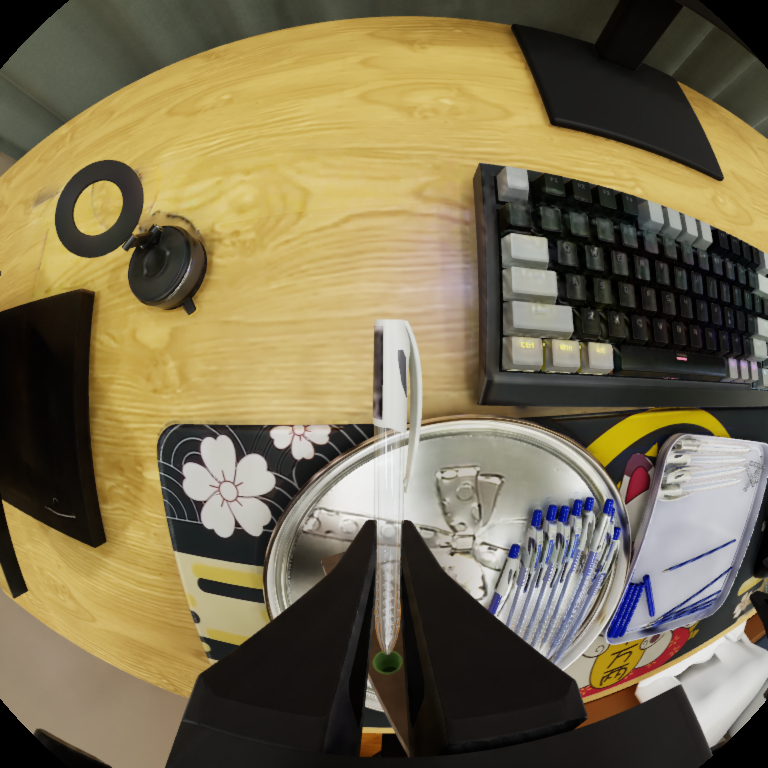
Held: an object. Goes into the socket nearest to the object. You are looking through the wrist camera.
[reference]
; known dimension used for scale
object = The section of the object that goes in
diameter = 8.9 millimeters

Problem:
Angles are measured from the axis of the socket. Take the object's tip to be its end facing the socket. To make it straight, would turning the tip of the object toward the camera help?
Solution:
No

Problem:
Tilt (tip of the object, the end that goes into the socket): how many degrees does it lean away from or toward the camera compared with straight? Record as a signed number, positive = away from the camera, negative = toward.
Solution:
-8°

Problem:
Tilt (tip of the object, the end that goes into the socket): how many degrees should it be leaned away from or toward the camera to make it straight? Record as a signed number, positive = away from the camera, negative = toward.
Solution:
8°

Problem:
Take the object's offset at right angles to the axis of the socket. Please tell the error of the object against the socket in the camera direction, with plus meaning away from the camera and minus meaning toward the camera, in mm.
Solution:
+4.7 mm

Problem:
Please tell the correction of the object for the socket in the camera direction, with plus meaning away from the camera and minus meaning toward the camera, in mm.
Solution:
-4.7 mm

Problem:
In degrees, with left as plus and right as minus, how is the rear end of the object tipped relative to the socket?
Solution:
-6°

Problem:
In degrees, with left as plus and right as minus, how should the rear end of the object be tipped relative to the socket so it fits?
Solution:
+6°

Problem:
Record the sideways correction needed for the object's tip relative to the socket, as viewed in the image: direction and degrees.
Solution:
Right, 6°
